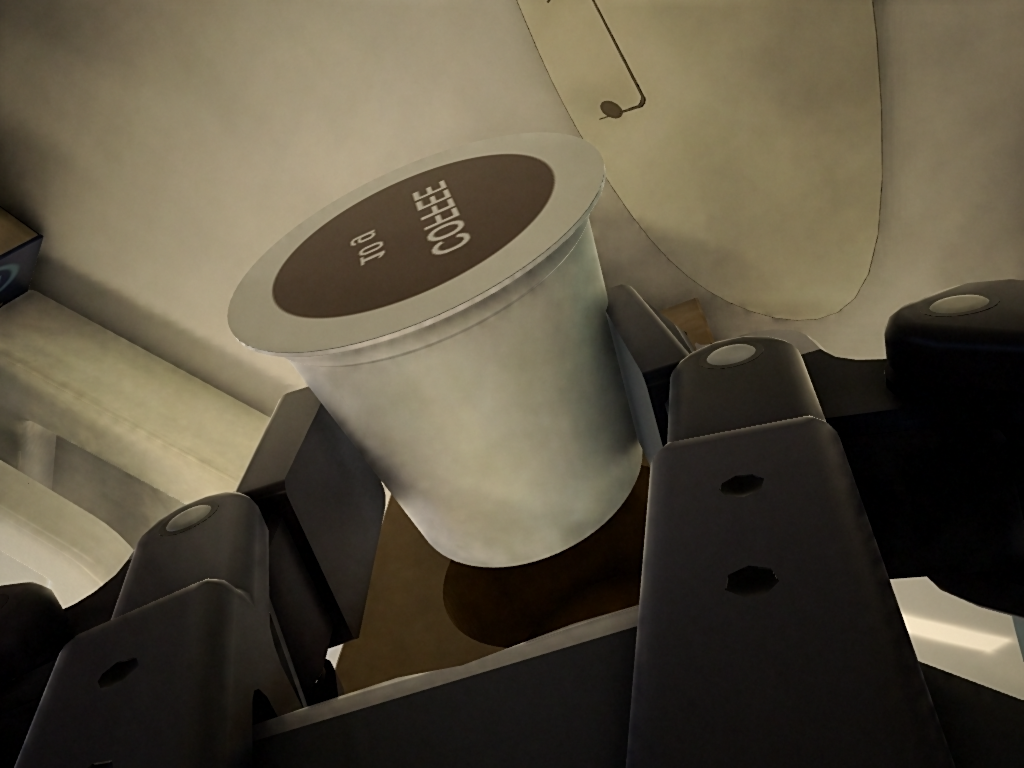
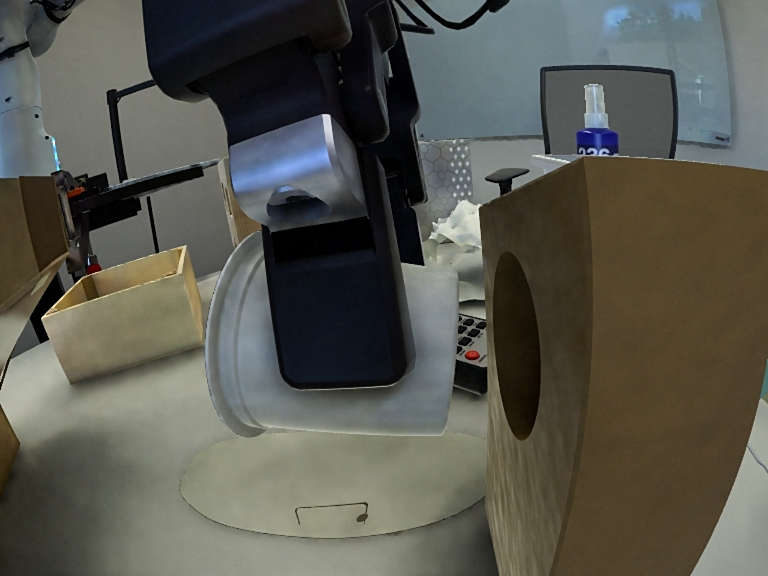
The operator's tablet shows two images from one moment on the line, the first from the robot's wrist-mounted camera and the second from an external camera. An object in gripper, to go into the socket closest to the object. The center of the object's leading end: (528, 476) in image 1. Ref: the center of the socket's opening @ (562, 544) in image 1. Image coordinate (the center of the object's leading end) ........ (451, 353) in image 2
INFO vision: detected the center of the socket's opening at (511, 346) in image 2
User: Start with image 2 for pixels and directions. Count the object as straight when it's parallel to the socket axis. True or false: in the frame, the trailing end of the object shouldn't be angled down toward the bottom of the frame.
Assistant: False
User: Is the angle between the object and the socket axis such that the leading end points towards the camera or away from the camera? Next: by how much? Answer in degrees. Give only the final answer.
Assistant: 1° towards
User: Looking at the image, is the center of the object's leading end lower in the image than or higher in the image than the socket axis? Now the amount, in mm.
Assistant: 0 mm
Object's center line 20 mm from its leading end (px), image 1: (481, 377)
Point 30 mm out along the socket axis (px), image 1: (486, 393)
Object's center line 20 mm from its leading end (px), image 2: (362, 345)
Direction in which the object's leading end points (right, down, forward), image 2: [0.99, 0.07, -0.14]
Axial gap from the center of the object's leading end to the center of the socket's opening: 14 mm
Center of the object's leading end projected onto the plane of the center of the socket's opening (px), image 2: (511, 347)
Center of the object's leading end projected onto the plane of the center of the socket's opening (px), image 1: (561, 543)
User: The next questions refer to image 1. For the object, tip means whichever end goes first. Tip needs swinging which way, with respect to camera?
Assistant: Toward the camera.
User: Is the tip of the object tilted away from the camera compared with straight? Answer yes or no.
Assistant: yes
